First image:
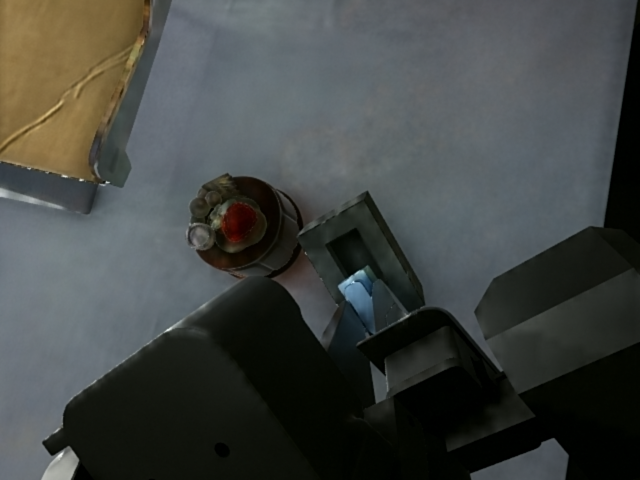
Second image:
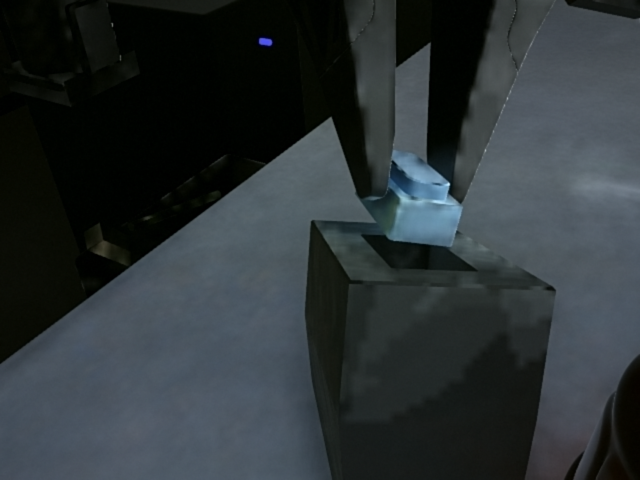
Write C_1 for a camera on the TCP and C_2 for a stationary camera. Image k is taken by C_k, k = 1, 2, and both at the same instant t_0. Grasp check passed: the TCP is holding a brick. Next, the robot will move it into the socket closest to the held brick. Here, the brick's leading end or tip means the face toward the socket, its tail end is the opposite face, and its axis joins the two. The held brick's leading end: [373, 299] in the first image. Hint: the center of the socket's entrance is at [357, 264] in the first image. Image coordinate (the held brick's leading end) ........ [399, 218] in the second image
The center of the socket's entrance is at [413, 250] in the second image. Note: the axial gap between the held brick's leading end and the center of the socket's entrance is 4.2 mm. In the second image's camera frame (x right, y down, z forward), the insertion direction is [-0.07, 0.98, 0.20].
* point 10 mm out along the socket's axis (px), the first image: [355, 271]
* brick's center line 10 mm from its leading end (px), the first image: [368, 305]
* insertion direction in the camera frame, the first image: [0.17, -0.27, 0.95]
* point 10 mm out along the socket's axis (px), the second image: [417, 207]
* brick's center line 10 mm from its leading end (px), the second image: [409, 181]
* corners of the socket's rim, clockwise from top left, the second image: [359, 234], [430, 237], [479, 271], [391, 268]
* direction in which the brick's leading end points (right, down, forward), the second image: [-0.20, 0.91, 0.37]
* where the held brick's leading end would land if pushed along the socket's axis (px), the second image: [398, 234]
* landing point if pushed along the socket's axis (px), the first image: [373, 296]
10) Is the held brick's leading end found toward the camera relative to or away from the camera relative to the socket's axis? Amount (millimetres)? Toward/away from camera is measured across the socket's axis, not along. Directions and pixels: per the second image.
away, 18.2 mm
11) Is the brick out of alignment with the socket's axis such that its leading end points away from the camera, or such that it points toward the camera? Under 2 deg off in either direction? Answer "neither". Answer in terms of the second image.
away
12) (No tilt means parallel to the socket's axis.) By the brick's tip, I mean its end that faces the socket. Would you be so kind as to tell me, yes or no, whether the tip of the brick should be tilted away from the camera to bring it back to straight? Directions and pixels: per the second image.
No
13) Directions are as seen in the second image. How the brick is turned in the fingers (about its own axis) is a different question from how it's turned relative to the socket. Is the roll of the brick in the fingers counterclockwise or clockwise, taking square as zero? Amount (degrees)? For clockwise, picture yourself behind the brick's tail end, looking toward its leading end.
0 deg
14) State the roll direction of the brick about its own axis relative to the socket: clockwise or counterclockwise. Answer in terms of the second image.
counterclockwise
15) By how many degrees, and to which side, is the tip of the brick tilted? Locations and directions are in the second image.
9° to the left
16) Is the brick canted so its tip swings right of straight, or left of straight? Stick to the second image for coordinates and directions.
Left
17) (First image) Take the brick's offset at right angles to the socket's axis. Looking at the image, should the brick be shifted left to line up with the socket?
Yes
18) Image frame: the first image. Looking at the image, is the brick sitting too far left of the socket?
No
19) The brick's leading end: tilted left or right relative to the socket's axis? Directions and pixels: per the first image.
right
